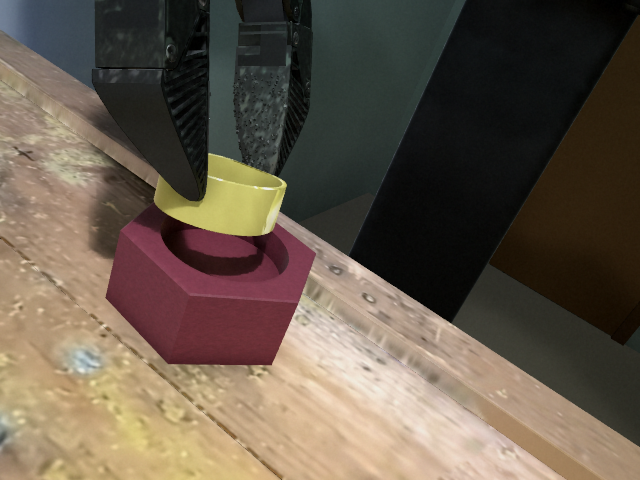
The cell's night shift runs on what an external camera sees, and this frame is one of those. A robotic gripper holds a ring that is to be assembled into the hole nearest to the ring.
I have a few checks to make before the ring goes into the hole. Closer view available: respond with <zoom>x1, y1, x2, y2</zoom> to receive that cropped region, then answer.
<zoom>60, 30, 370, 340</zoom>
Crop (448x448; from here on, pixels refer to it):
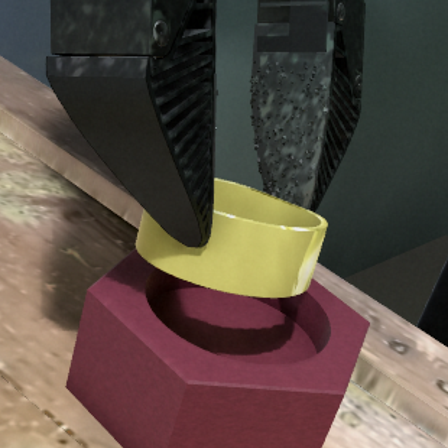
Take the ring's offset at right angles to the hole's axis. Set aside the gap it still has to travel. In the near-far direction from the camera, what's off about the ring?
It's too far from the camera.
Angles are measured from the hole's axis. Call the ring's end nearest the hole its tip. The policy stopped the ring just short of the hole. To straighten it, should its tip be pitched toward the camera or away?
Its tip should be pitched away from the camera.
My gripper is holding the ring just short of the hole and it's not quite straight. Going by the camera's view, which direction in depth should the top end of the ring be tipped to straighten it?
Toward the camera
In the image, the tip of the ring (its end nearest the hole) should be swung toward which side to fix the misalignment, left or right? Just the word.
left
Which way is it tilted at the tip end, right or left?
right
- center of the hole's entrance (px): x=241, y=306
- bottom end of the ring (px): x=224, y=265
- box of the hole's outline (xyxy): [145, 255, 330, 364]
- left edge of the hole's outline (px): x=147, y=276
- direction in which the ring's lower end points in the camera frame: [-0.30, 0.91, 0.28]
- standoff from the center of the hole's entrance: 10 mm
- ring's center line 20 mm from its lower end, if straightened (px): x=243, y=205
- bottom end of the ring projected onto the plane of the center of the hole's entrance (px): x=215, y=293
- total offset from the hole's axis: 9 mm
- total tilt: 11.8 deg
